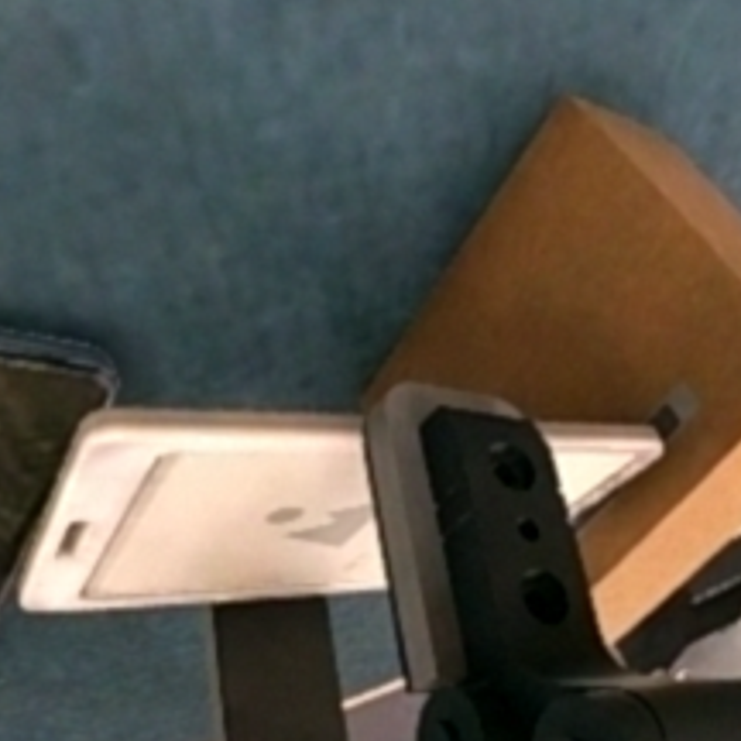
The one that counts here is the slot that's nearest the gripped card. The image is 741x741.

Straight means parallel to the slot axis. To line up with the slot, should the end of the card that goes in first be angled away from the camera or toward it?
away
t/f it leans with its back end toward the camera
false
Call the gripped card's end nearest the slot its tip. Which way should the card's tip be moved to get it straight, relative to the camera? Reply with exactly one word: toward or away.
away
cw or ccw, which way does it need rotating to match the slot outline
ccw
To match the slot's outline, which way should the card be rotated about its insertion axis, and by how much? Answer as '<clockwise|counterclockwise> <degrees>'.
counterclockwise 11.6
